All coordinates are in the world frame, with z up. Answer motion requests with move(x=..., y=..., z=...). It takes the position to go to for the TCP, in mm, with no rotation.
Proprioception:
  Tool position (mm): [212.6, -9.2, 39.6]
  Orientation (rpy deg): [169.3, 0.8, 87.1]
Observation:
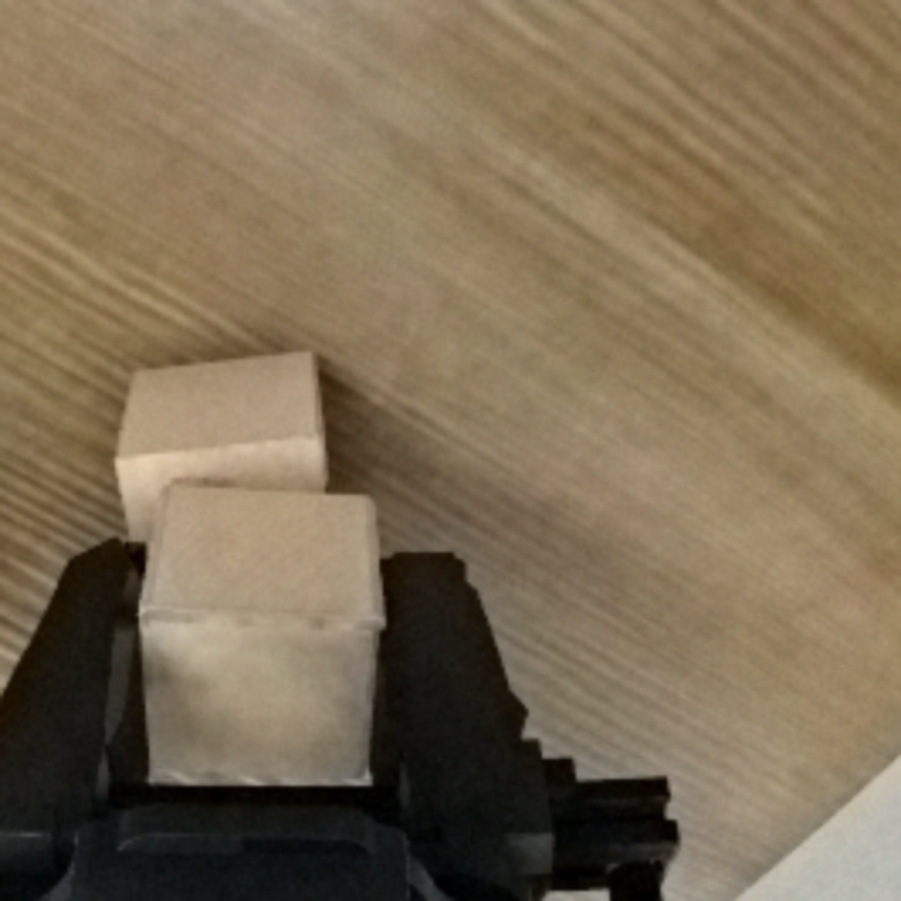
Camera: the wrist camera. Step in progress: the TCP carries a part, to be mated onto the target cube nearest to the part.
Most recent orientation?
[169.3, 0.8, 87.1]
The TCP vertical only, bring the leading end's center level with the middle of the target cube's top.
move(x=212.6, y=-9.2, z=37.5)
